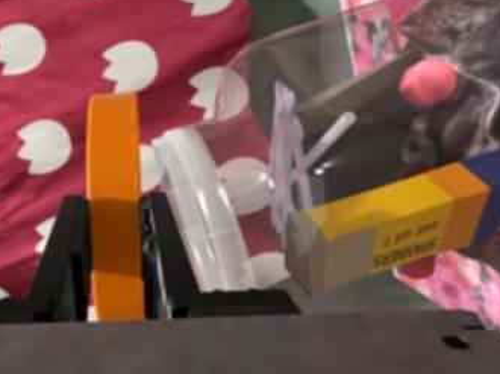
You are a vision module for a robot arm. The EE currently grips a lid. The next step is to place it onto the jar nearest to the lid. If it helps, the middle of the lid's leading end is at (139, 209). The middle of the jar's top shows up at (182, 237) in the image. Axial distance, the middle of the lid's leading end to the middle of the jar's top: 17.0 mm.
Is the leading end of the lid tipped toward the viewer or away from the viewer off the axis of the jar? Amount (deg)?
0.9° away
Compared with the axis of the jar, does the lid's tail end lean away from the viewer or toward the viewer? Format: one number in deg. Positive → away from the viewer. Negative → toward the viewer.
-0.9
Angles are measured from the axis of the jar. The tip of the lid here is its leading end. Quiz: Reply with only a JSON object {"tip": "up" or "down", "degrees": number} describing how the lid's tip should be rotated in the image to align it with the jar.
{"tip": "up", "degrees": 15.6}
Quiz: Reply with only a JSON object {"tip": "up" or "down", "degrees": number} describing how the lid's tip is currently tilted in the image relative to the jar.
{"tip": "down", "degrees": 15.6}
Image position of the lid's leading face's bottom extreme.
(143, 325)
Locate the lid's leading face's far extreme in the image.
(138, 213)
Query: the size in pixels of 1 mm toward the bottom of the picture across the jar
1.9
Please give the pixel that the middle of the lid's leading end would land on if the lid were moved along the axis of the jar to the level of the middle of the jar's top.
(172, 198)
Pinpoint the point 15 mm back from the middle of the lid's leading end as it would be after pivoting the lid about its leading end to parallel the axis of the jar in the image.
(110, 218)
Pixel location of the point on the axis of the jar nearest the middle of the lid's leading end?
(151, 247)
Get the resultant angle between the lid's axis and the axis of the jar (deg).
15.6
